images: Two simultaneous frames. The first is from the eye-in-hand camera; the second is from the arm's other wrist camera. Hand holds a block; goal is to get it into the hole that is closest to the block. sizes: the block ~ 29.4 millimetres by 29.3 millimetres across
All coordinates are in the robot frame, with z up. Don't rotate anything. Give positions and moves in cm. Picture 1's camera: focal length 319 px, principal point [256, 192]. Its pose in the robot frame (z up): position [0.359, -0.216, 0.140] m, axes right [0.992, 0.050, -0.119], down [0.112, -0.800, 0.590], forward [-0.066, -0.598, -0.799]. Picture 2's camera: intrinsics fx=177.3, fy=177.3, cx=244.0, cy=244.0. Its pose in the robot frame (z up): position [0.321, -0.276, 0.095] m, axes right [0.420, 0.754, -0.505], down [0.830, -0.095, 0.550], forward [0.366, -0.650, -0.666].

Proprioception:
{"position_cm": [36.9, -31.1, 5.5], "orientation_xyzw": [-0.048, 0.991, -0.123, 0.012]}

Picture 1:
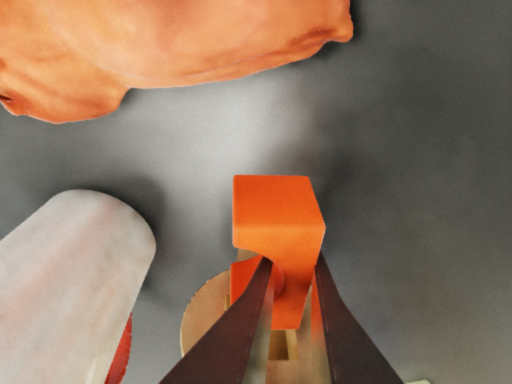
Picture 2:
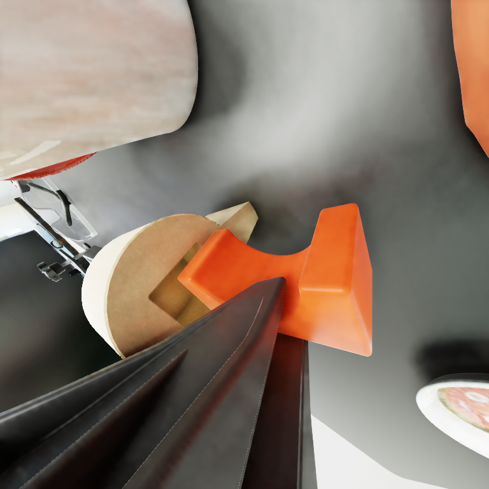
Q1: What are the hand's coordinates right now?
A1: [36.9, -31.1, 5.5]
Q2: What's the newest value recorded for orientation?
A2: [-0.048, 0.991, -0.123, 0.012]
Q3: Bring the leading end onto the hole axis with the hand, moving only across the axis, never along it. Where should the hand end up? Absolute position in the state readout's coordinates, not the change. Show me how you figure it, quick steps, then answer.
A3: Now at [36.9, -31.1, 5.5]
Move by [0.0, 0.0, 1.1]
x: 36.9 + 0.0 = 36.9
y: -31.1 + 0.0 = -31.1
z: 5.5 + 1.1 = 6.6
Final answer: [36.9, -31.1, 6.6]
